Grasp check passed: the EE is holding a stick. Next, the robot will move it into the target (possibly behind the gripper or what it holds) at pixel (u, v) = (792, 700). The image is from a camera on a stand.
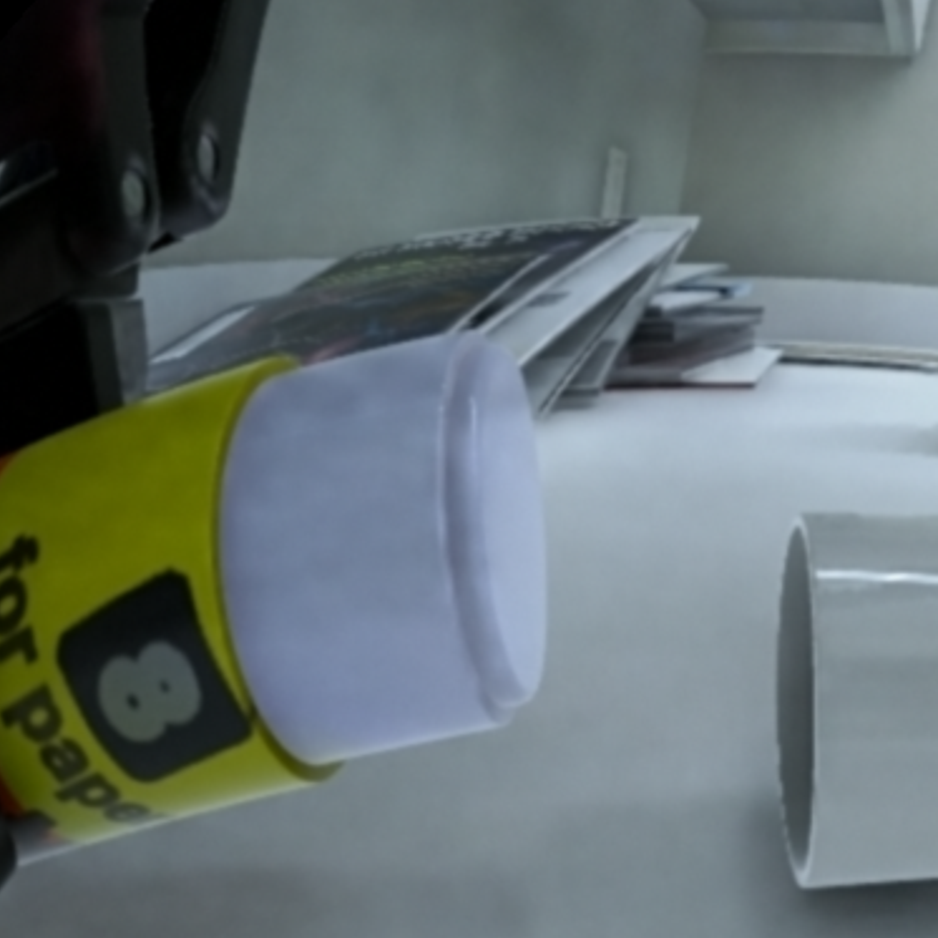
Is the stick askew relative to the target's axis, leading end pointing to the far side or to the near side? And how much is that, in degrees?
2° to the near side
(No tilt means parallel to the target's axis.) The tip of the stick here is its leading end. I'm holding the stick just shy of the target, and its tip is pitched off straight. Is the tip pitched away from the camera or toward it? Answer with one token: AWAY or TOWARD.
TOWARD
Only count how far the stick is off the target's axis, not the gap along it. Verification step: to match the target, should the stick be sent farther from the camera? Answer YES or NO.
YES
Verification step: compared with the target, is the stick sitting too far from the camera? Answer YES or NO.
NO
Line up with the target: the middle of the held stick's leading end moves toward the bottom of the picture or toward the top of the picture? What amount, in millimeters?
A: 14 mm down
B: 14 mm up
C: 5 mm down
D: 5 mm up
A
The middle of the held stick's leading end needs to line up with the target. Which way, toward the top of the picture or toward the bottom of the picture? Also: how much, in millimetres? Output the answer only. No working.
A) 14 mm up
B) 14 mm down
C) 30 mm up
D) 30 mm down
B
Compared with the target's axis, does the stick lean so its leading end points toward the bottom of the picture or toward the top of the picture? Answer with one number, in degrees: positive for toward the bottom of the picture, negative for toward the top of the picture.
-5
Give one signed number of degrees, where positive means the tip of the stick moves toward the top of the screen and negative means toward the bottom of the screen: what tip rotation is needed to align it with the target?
-5
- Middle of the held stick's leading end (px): (518, 521)
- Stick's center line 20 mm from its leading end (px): (253, 581)
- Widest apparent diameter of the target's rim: 349 px
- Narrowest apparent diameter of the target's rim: 38 px
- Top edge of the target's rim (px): (796, 525)
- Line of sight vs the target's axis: 84°
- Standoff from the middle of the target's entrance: 20 mm
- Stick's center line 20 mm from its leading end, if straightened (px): (249, 556)
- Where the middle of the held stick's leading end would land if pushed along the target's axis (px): (809, 510)
